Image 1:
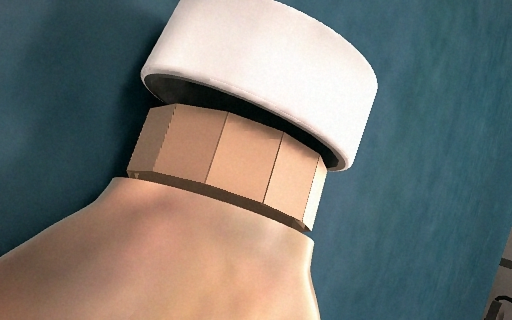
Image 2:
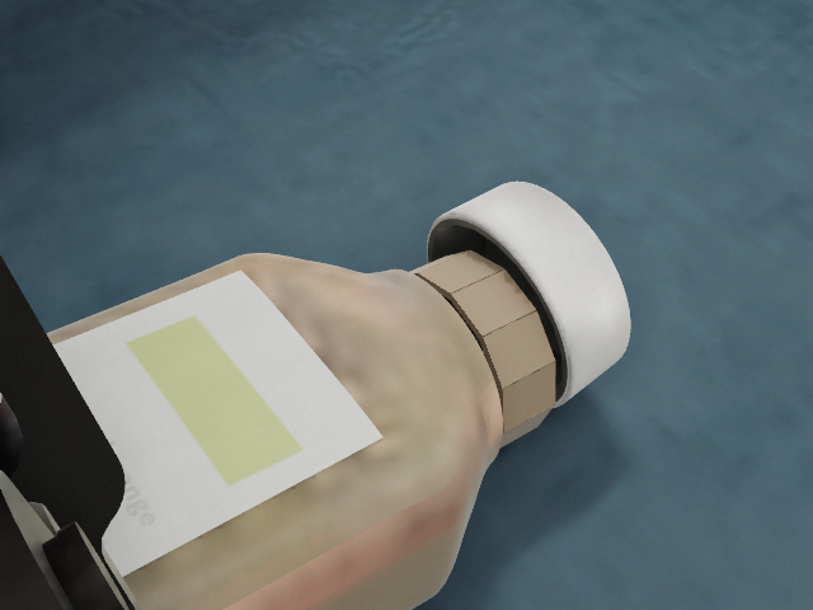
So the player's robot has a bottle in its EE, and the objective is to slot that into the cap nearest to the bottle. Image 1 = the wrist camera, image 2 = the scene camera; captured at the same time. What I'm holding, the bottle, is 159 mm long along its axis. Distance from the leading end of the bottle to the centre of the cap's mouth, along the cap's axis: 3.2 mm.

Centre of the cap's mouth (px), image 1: (244, 127)
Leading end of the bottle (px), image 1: (236, 146)
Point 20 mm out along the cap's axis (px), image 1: (200, 227)
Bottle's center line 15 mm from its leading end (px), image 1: (213, 220)
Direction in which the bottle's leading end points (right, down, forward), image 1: [0.28, -0.93, 0.25]
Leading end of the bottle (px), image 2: (490, 340)
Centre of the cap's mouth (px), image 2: (493, 314)
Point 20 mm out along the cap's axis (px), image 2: (407, 368)
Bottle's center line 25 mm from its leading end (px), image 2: (379, 395)
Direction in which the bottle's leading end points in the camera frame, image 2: [0.81, -0.36, 0.46]
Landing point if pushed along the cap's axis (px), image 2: (503, 332)
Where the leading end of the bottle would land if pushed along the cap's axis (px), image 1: (243, 131)
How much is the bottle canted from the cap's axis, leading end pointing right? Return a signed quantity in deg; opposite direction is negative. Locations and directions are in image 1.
-6
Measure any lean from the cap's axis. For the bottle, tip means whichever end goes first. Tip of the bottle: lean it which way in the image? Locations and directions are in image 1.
Right
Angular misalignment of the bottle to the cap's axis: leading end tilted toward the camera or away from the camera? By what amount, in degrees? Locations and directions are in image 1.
7 degrees away
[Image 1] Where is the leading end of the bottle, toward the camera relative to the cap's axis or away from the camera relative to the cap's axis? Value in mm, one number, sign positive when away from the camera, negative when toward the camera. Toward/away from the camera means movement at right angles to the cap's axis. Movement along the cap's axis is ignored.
+3.8
